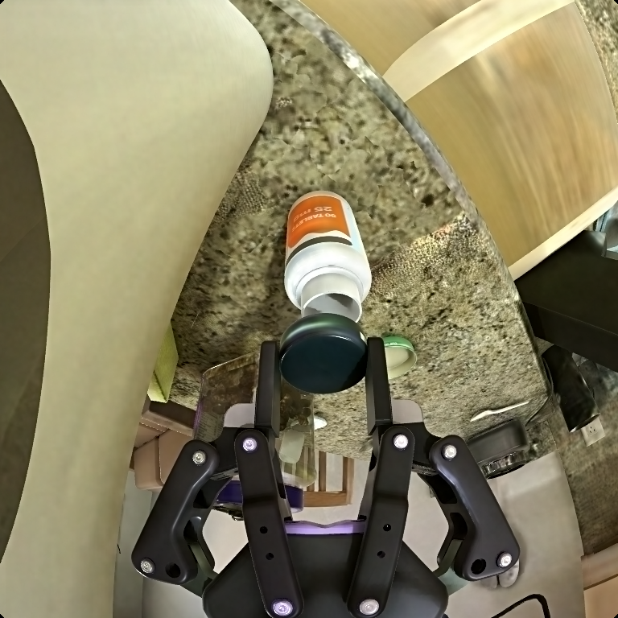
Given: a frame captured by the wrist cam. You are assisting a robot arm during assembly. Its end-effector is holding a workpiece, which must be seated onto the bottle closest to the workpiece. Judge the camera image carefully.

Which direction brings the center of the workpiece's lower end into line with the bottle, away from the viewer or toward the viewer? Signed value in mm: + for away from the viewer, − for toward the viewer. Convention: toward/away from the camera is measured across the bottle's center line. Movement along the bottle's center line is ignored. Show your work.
Leading end at (323, 346), bottle at (331, 313)
Gap along the axis ≈ 22.4 mm
Pushed straight on, it lands at (320, 311)
Its miss has a component of 3.4 px toward the viewer
Scale that way ≈ 1.34 px/mm
Offset = 3.4 / 1.34 = 2.5 mm
=> 2.5

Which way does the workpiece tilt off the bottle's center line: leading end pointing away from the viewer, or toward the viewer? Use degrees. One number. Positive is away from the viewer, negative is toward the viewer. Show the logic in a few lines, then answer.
If it were straight, the workpiece would be seen about 53° from end-on
It's seen about 45° from end-on
Its rear end leans 53 - 45 = 8° toward the viewer, so its leading end points away from the viewer
=> 8
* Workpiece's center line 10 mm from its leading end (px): (324, 362)
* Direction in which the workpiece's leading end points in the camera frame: [-0.01, -0.61, 0.79]
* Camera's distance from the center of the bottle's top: 15.5 cm
